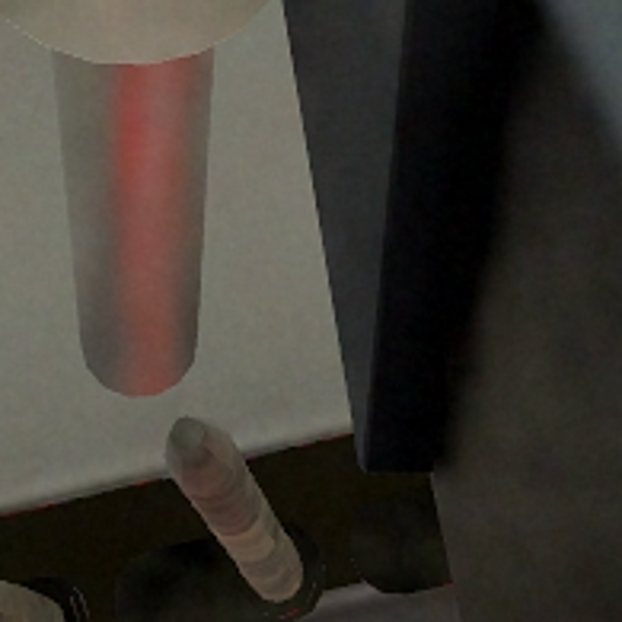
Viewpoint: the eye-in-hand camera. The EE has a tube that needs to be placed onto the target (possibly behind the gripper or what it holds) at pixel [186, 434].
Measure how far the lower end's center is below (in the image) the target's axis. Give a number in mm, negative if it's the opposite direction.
-4.1
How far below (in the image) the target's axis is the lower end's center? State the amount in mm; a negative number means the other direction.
-4.1
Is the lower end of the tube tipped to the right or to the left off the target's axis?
left
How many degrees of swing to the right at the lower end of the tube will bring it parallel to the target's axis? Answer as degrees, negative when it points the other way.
+8
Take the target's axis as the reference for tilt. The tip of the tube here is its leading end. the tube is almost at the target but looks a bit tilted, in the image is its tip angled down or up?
its tip is angled down.
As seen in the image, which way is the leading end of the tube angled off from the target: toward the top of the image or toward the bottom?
bottom
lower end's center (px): (139, 339)
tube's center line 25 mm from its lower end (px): (136, 224)
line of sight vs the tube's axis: 23°
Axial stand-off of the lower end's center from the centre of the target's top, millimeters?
Can't tell exactly from nearly end-on: probably 13 to 31 mm. A look from the side would settle it.
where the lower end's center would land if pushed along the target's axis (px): (175, 398)
